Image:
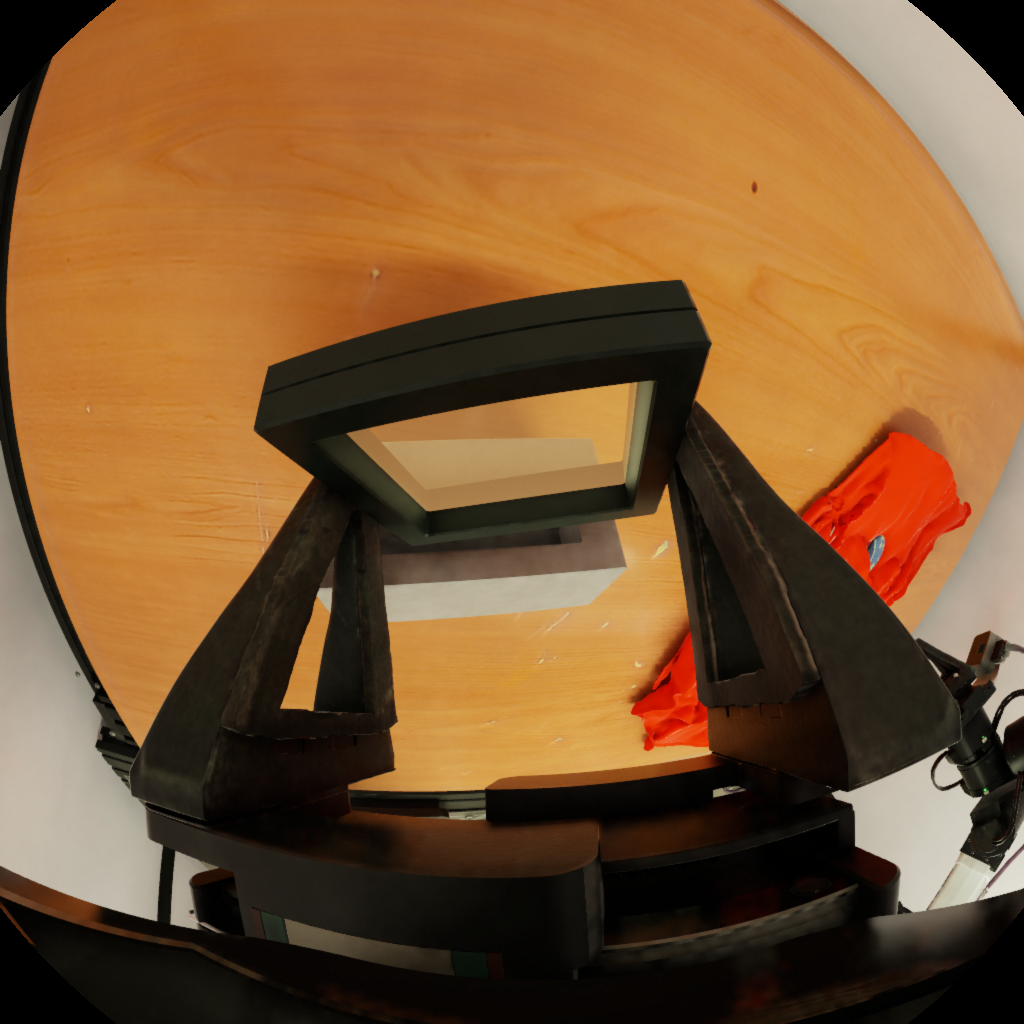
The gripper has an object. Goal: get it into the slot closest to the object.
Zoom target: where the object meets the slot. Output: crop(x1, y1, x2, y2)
crop(230, 230, 790, 790)
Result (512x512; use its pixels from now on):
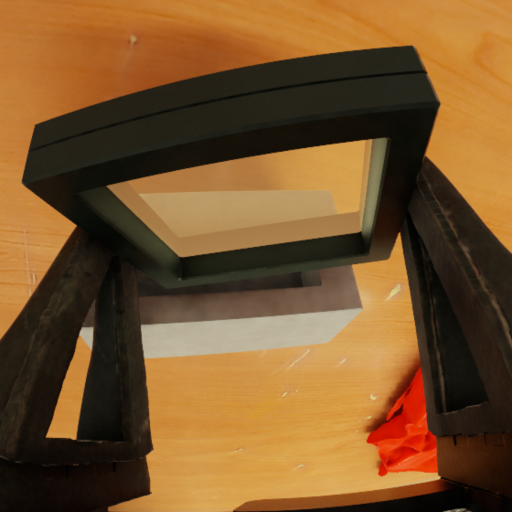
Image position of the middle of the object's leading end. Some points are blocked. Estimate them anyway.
[272, 254]
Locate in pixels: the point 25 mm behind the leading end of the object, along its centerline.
[257, 220]
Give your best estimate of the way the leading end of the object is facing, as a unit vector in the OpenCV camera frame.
[0.18, 0.33, 0.93]
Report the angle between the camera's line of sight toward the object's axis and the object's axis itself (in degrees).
21
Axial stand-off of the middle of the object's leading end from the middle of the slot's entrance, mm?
18 mm
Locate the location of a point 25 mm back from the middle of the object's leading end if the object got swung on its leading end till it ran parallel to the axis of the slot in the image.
[291, 206]
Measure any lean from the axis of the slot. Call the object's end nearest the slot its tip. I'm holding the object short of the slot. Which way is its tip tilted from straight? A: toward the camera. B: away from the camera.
B
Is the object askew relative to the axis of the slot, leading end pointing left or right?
Right
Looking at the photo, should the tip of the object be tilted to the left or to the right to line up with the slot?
To the left.
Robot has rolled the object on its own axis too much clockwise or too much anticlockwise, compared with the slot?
clockwise
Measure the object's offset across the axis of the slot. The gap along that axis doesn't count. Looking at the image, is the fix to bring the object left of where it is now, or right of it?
The fix is to bring it left.
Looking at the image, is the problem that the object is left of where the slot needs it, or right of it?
It's right of it.
